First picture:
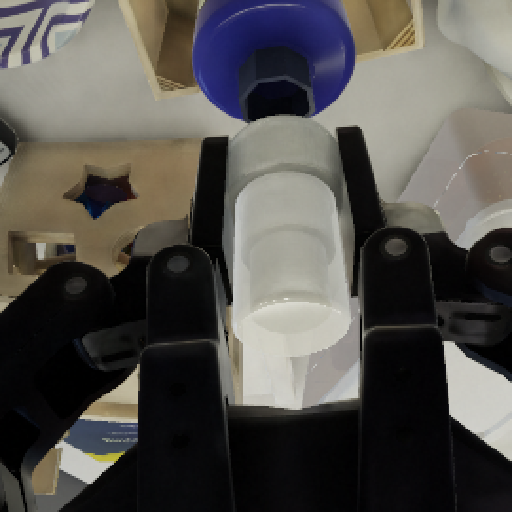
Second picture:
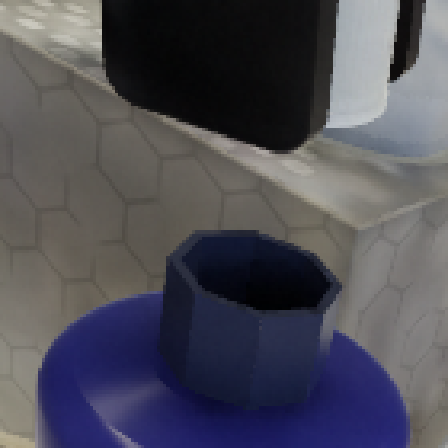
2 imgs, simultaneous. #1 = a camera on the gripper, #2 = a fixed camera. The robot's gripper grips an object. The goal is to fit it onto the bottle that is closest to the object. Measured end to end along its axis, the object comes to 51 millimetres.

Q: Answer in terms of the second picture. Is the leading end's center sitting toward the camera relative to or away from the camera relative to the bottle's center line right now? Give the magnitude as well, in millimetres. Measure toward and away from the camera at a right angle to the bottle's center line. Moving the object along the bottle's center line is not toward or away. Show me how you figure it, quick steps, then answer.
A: The second picture: leading end at (267, 79), bottle at (258, 271)
The first picture: leading end at (282, 158), bottle at (277, 105)
Let g be the gap along the axis, d the offset away from the second picture's camera, and s the offset to the right in the second picture
s ≈ -2.6 mm
In the second picture it looks 22.0 mm out along the axis: 0.87 g + 0.49 d = 22.0
In the first picture it looks 0.4 mm across the axis (right is positive): 0.93 d + 0.37 s = 0.4
Solving: g = 24.5 mm, d = 1.5 mm
Answer: Away, 1.5 mm
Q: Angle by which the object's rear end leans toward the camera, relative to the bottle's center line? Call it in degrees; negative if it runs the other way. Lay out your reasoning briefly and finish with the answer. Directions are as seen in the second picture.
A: If it were straight, the object would be seen about 70° from end-on
It's seen about 71° from end-on
Its rear end leans 71 - 70 = 1° away from the camera, so its leading end points toward the camera
Answer: -1
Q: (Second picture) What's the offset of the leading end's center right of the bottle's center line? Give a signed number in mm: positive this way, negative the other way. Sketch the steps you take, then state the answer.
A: Leading end at (267, 79), bottle at (258, 271)
Gap along the axis ≈ 24.3 mm
Pushed straight on, it lands at (239, 261)
Its miss has a component of 21.1 px left
Scale that way ≈ 8.08 px/mm
Offset = 21.1 / 8.08 = 2.6 mm
Answer: -2.6
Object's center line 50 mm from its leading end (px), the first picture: (291, 325)
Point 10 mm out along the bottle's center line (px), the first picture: (279, 129)
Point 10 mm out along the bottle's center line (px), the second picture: (270, 202)
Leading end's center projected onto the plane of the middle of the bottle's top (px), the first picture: (278, 97)
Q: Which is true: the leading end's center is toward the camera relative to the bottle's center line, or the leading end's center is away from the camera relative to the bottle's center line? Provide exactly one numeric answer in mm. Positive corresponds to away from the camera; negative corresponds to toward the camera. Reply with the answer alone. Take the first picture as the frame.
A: -3.0
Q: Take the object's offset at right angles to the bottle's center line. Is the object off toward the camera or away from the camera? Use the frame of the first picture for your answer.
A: toward the camera
